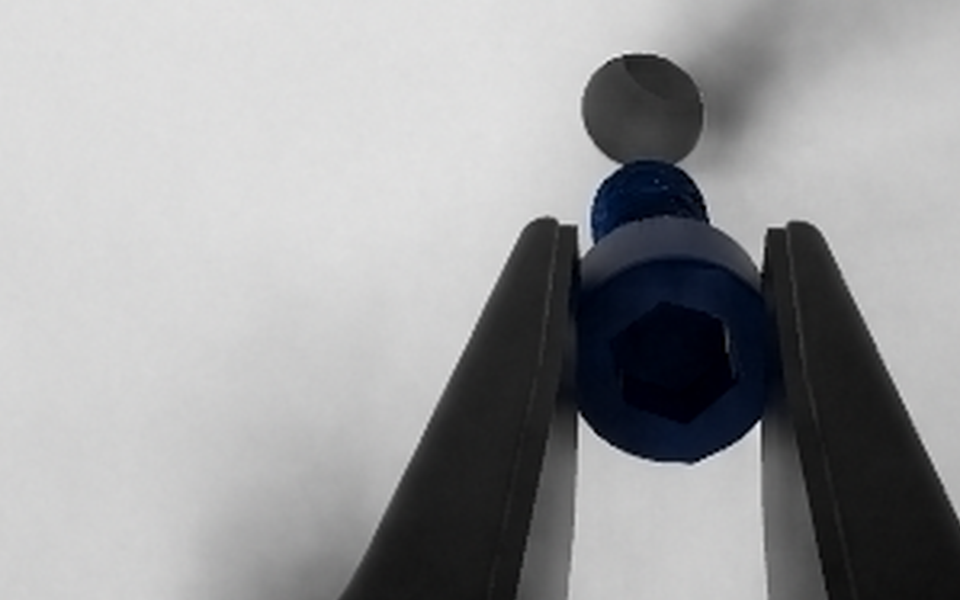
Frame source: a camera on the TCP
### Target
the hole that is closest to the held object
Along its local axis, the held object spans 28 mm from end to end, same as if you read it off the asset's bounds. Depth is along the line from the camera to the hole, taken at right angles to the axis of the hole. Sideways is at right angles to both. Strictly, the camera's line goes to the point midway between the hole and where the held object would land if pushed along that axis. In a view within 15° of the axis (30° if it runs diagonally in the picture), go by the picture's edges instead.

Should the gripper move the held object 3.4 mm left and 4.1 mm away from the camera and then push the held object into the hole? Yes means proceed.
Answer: No. That move goes the wrong way. Swing the held object's back end 10° left and 12° away from the camera, pivoting on its leading end. Shift the held object 3.4 mm left and 4.1 mm toward the camera. Then guide it straight in.
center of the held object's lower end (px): (647, 213)
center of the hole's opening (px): (642, 112)
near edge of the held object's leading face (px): (670, 160)
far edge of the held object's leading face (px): (625, 264)
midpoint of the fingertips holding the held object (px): (659, 253)
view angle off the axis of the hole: 24°
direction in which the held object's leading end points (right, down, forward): [-0.03, -0.15, 0.99]
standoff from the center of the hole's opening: 6.1 mm
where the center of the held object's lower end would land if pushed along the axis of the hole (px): (662, 178)
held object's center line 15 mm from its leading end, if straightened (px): (604, 310)
